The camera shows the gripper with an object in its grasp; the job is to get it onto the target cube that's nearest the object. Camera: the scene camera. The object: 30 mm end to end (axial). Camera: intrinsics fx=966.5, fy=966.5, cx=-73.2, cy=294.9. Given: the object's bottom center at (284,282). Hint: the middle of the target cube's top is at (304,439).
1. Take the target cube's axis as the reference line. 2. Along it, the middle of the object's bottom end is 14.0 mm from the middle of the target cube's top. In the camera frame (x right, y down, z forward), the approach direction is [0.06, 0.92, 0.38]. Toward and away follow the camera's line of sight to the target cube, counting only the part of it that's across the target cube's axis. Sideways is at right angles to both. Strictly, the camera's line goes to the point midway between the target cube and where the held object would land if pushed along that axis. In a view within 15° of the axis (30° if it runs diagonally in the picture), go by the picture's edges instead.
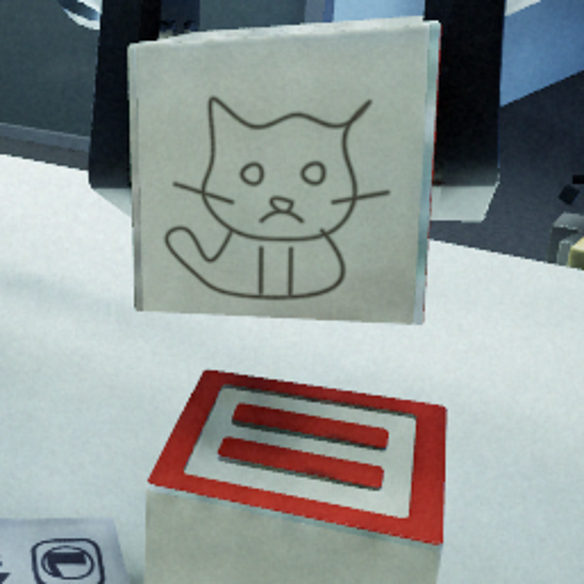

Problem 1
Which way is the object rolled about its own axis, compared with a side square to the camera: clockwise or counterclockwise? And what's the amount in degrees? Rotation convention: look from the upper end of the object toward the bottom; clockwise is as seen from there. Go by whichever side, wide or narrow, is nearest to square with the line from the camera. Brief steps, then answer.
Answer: Across its bottom, its midline runs from (161,278) to (421,287)
Square to the camera, that would run from (159,281) to (420,284)
So it's rolled about 5° clockwise
Answer: clockwise, 5°
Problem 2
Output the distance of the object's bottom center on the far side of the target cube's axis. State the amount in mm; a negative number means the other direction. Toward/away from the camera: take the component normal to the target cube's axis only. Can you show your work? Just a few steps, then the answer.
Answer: Bottom at (284,282), target cube at (304,439)
Gap along the axis ≈ 14.0 mm
Pushed straight on, it lands at (276,384)
Its miss has a component of 51.2 px away from the camera
Scale that way ≈ 3.92 px/mm
Offset = 51.2 / 3.92 = 13.1 mm
Answer: 13.1
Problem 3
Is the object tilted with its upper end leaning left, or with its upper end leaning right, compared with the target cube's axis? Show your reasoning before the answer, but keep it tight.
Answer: Bottom at (284,282)
30 mm back along its center line: (288,29)
If it were straight, that would be at (305,30)
The difference has a component of 17.7 px left
At about 9.51 px/mm, that's 17.7 / 9.51 = 1.9 mm
Its upper end leans asin(1.9 / 30) = 4° that way, so its bottom points right
Answer: left
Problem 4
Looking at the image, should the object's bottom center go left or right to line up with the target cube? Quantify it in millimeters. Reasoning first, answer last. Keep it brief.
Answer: Bottom at (284,282), target cube at (304,439)
Gap along the axis ≈ 14.0 mm
Pushed straight on, it lands at (276,384)
Its miss has a component of 32.7 px left
Scale that way ≈ 8.84 px/mm
Offset = 32.7 / 8.84 = 3.7 mm
Answer: right, 3.7 mm
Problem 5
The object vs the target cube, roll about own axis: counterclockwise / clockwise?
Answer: counterclockwise
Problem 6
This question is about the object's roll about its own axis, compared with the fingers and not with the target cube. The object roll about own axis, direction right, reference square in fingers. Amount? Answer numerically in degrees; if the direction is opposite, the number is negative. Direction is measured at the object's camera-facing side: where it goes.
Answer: 1
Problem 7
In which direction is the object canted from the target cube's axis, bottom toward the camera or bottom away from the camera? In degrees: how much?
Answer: toward, 5°
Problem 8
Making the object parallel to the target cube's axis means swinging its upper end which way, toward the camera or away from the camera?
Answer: toward
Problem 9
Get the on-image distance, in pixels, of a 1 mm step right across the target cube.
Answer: 9.4
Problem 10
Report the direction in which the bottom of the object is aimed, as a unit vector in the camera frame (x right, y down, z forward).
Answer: [0.08, 0.96, 0.27]
